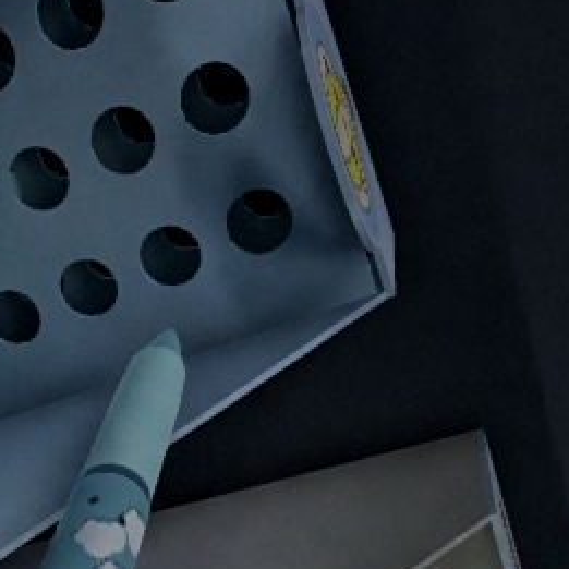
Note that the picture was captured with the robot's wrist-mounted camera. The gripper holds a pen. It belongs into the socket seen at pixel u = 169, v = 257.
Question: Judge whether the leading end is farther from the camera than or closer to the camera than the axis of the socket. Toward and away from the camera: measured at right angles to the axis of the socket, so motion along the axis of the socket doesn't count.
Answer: Farther

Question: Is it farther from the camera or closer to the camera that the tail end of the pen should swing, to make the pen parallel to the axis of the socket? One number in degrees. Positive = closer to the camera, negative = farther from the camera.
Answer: 1

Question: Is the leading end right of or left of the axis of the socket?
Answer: Right
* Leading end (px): (170, 334)
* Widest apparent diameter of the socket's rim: 63 px
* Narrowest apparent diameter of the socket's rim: 61 px
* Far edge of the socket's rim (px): (159, 285)
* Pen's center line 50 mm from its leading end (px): (113, 495)
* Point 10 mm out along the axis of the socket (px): (161, 277)
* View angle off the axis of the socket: 22 deg
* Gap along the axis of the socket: 18 mm
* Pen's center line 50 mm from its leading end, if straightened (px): (114, 488)
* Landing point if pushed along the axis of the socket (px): (185, 294)
